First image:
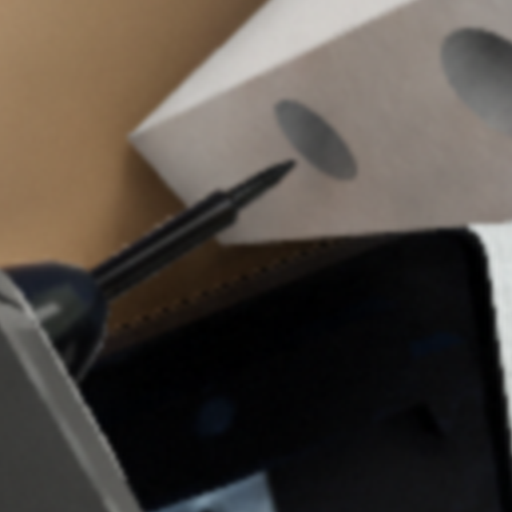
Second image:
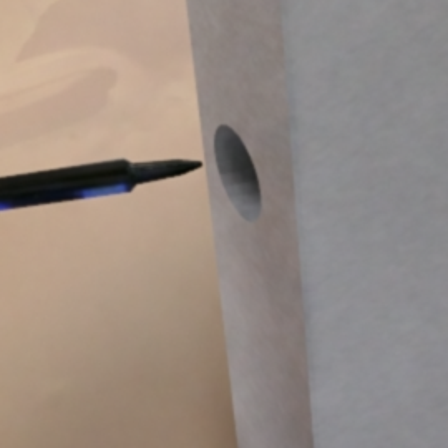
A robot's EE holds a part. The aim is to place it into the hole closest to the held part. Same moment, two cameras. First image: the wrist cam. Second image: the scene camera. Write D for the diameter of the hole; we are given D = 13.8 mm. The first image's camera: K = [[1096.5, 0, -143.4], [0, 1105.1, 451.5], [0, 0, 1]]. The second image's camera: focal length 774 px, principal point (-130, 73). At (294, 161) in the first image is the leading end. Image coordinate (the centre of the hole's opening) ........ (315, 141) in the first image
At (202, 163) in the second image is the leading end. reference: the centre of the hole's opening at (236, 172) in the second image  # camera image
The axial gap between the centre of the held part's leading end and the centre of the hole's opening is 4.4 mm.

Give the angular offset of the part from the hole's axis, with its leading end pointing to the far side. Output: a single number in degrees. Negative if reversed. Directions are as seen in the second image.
-10

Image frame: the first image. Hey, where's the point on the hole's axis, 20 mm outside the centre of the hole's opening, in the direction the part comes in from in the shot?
(197, 252)

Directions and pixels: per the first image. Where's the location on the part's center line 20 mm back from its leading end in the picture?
(156, 249)

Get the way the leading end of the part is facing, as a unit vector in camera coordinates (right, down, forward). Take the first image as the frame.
[0.84, -0.53, -0.10]

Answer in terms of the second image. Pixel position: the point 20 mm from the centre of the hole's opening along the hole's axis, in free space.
(93, 205)

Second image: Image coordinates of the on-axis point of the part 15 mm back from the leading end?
(91, 180)

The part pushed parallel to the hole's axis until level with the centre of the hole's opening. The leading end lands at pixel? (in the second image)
(233, 156)

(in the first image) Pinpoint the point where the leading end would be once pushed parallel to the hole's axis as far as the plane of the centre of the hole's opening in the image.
(321, 136)
